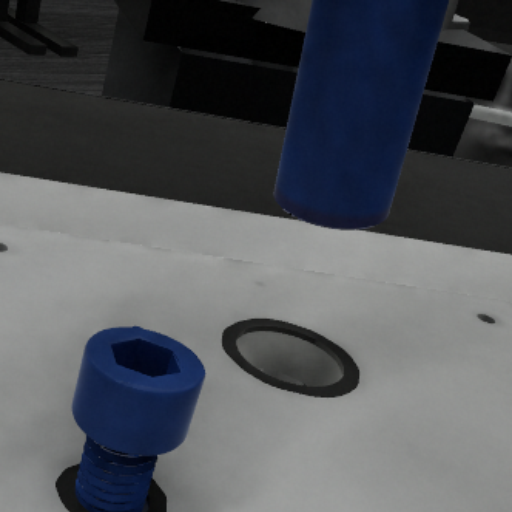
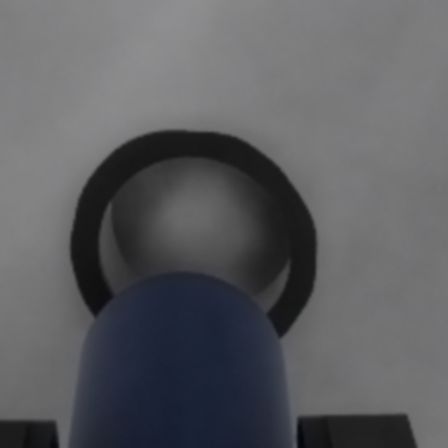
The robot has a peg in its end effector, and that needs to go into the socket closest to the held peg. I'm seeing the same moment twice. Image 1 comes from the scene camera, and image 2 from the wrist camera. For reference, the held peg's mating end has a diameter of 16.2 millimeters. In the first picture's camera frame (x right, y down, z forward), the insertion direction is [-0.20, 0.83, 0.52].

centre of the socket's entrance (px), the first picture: (289, 355)
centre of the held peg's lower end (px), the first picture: (330, 204)
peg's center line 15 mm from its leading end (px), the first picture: (355, 100)
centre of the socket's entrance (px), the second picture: (194, 251)
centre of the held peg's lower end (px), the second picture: (182, 373)
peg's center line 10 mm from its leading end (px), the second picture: (181, 421)
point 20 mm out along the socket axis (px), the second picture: (165, 346)
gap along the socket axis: 24.7 mm
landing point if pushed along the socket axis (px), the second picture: (215, 252)
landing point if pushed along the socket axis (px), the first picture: (278, 352)
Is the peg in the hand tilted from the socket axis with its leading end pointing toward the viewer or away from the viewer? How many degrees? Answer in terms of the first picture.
6.1° away
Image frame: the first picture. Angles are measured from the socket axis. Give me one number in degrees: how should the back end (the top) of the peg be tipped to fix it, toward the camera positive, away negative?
-6.1°
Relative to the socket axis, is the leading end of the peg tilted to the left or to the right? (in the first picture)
right
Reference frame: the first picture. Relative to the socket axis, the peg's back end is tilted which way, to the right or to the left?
left
